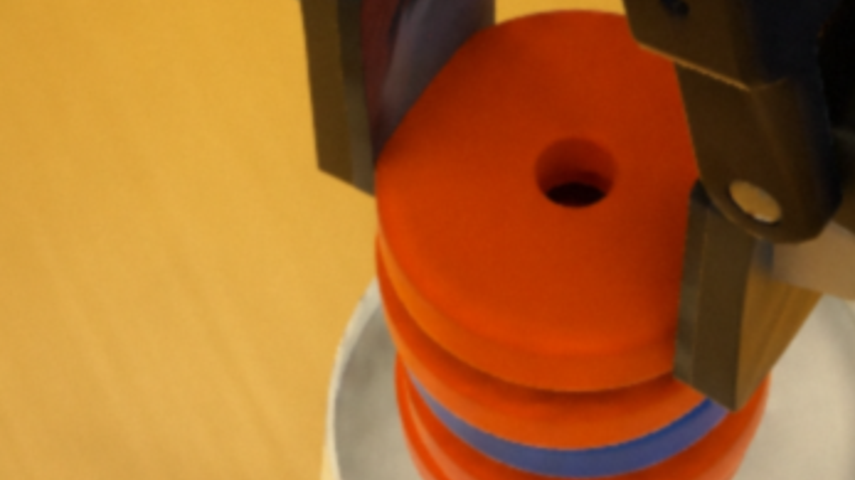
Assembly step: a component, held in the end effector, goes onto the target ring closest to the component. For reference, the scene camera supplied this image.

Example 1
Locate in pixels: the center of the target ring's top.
[568, 235]
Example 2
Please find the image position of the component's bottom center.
[574, 223]
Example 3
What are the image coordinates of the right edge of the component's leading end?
[771, 214]
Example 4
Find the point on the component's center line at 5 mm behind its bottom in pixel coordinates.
[575, 197]
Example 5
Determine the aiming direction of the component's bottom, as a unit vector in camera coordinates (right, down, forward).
[0.06, 0.48, 0.87]
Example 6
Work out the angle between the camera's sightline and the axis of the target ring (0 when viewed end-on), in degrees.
26°
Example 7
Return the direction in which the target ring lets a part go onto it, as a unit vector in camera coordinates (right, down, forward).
[0.10, 0.42, 0.90]
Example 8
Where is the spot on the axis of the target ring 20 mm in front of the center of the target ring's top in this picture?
[562, 141]
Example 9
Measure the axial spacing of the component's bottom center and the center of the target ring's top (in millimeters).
3 mm
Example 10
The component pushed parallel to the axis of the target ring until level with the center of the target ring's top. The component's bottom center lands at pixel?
[575, 236]
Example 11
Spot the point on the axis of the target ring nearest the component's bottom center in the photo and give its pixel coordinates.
[567, 223]
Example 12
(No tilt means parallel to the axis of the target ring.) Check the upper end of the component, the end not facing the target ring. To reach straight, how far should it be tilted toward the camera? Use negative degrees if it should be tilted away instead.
4°
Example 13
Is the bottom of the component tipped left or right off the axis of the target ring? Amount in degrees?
Left, 2°
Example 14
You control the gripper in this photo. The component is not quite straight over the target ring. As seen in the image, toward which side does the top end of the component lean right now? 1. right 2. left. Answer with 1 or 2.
1
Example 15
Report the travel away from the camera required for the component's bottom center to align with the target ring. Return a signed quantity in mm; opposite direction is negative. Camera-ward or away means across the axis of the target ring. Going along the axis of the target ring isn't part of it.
0
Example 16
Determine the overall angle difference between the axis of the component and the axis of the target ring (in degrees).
4°
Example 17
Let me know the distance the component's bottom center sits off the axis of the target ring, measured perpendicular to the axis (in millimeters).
1 mm
